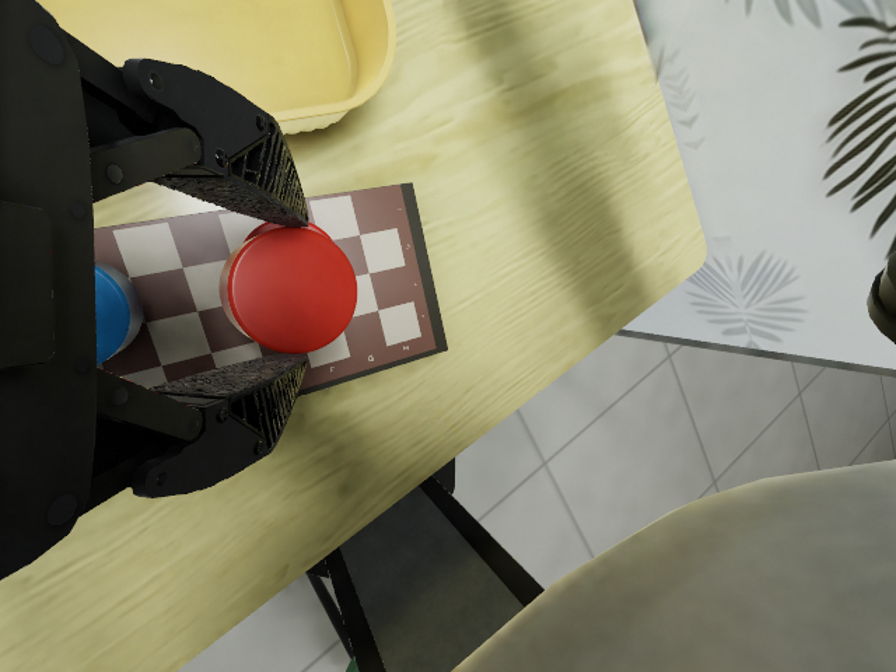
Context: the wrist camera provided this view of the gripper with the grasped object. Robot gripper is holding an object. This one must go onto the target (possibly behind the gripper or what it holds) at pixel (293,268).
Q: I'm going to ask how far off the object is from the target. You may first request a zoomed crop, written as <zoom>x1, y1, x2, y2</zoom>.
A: <zoom>180, 200, 420, 440</zoom>
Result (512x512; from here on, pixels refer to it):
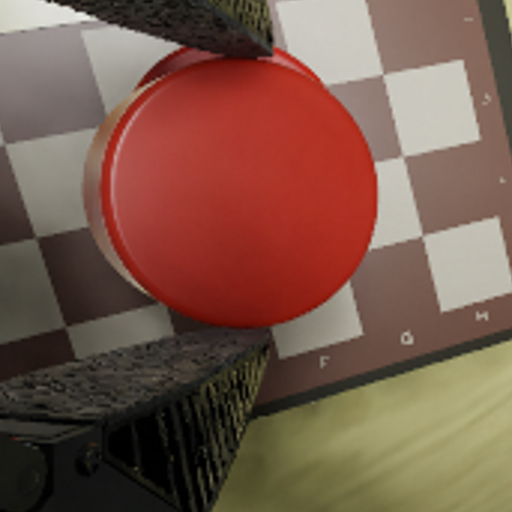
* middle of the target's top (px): [240, 147]
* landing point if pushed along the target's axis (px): [205, 190]
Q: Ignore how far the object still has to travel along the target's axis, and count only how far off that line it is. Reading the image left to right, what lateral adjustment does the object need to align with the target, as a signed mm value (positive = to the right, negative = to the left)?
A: +9 mm
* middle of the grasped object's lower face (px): [211, 192]
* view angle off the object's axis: 12°
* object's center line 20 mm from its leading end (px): [232, 193]
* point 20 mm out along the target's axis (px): [249, 145]
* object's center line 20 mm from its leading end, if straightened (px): [219, 194]
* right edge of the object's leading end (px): [325, 191]
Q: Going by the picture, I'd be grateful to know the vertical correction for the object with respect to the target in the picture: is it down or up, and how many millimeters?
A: Up, 11 mm
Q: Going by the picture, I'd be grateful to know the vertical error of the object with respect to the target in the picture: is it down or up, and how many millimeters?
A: Down, 11 mm
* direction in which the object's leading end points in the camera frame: [-0.54, -0.10, 0.84]
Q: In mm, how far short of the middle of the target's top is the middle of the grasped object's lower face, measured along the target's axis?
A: Unclear from nearly end-on: roughly 12 to 39 mm. A look from the side would help.
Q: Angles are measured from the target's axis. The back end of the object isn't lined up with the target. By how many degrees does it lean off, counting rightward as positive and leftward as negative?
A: +8°
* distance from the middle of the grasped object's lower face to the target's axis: 14 mm
